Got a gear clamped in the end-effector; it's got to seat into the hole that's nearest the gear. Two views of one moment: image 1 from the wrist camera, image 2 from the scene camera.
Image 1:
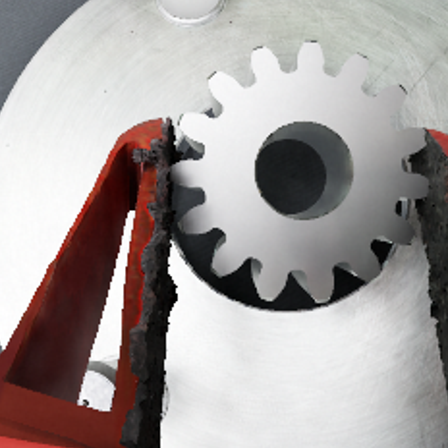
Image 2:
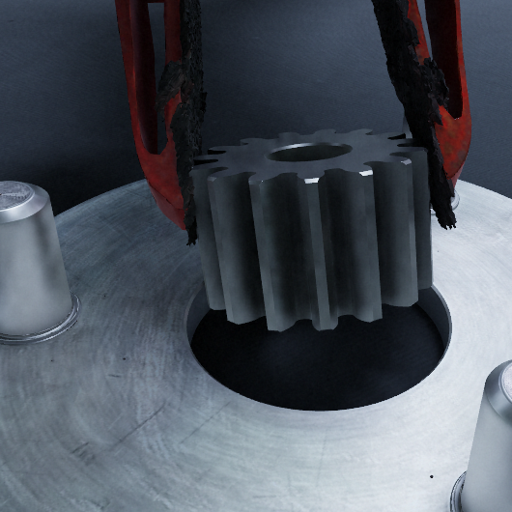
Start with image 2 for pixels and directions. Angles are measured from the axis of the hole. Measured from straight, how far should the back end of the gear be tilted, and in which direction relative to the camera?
14°, toward the camera

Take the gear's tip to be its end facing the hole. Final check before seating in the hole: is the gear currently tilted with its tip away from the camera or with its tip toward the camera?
It is tilted with its tip 14° toward the camera.

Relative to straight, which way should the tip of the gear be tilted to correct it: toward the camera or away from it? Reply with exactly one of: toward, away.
away

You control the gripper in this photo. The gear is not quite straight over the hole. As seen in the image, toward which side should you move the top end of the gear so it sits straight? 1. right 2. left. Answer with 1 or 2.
1
